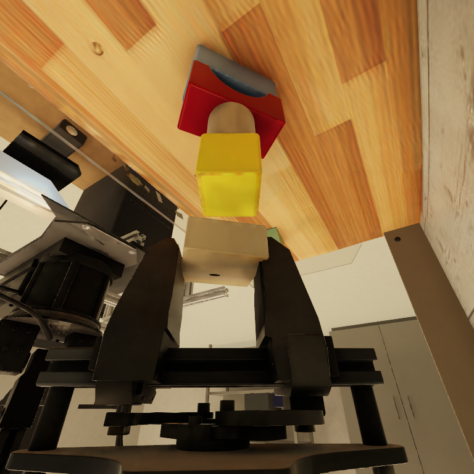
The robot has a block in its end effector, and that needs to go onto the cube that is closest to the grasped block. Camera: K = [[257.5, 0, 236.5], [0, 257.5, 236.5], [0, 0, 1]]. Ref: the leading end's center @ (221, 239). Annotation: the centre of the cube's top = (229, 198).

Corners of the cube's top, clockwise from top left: (195, 173), (261, 174), (256, 218), (202, 217)
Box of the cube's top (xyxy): [195, 173, 261, 218]
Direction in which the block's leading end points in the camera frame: [-0.01, -0.86, 0.52]
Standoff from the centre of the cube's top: 24 mm
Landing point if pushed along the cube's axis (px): (223, 197)

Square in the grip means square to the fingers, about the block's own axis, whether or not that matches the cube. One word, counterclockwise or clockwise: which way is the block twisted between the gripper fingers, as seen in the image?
clockwise

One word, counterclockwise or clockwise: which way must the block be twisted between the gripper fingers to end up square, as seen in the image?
counterclockwise

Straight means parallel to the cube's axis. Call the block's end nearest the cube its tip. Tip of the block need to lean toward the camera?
No

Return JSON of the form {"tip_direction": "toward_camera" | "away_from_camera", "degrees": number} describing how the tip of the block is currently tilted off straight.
{"tip_direction": "toward_camera", "degrees": 4}

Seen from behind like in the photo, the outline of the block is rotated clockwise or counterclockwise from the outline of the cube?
clockwise

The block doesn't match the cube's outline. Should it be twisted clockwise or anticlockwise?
anticlockwise

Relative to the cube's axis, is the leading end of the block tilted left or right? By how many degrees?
1° left
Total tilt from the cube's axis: 4°
